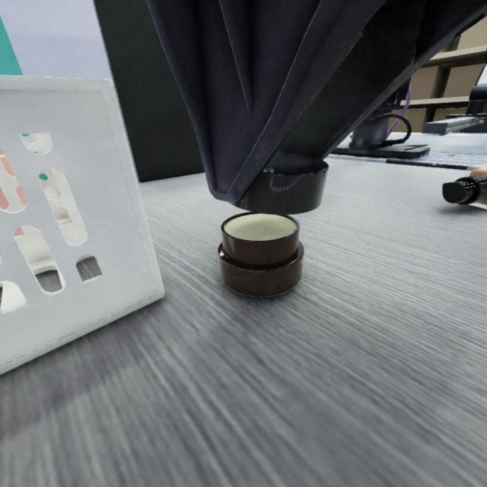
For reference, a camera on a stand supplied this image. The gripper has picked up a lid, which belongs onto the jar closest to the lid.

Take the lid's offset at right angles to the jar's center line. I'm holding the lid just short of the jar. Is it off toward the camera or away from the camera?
It's off toward the camera.
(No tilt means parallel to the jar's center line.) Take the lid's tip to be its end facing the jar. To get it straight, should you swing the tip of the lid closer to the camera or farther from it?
closer
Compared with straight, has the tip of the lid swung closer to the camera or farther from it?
farther
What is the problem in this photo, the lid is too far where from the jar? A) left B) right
B
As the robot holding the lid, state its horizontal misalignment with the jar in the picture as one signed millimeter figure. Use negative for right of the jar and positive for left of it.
-5.7 mm
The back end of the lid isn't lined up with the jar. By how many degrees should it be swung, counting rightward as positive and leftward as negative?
-5°
